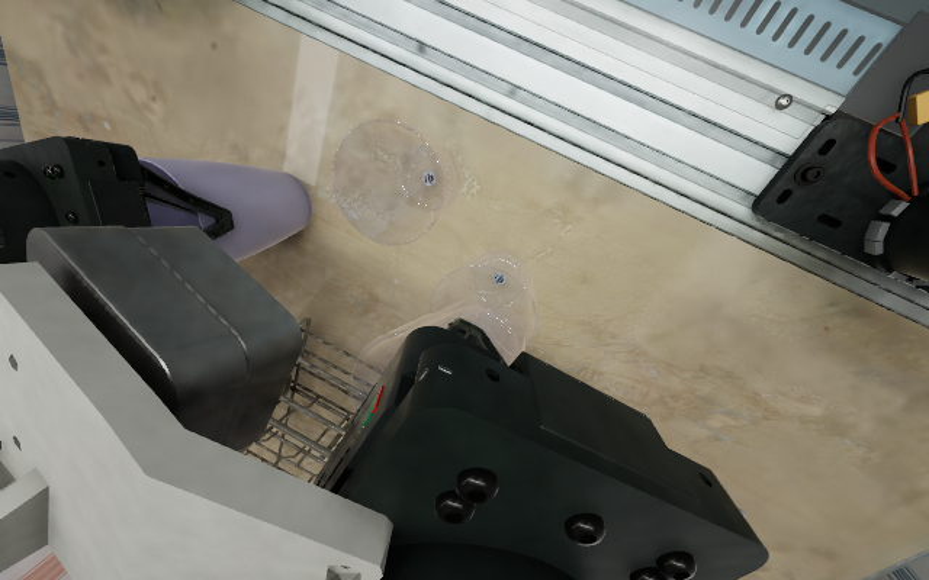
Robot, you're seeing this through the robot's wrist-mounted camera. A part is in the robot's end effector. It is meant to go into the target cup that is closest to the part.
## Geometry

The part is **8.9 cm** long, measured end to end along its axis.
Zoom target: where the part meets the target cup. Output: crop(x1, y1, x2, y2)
crop(380, 260, 570, 450)
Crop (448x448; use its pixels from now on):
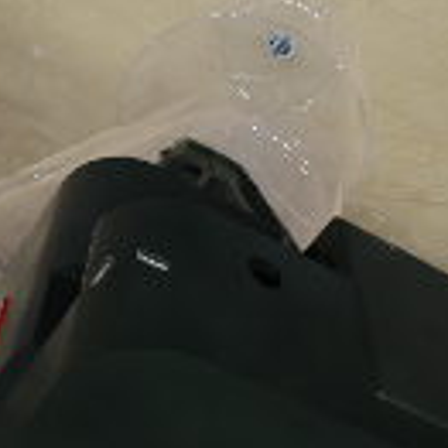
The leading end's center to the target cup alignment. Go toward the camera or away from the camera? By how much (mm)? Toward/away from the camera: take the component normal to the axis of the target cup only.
toward, 7 mm
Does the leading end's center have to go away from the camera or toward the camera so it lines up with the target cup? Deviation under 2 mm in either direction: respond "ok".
toward
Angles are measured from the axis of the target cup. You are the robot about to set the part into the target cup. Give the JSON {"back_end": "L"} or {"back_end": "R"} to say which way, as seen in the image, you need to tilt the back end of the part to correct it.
{"back_end": "R"}
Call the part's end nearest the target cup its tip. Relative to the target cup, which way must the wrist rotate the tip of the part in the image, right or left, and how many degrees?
Left, 9 degrees
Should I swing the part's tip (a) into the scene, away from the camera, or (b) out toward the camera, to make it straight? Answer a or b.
b
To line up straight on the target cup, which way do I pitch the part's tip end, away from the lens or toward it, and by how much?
Toward the lens, 3°
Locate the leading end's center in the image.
x=244, y=187
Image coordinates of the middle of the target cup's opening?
x=236, y=140
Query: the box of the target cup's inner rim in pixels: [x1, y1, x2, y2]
[118, 22, 363, 245]
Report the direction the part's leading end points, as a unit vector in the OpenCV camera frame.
[0.38, -0.26, 0.89]
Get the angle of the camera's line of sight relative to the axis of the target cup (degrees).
30°
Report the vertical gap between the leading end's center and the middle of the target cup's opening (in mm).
12 mm
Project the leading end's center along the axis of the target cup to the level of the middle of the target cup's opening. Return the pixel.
x=251, y=168
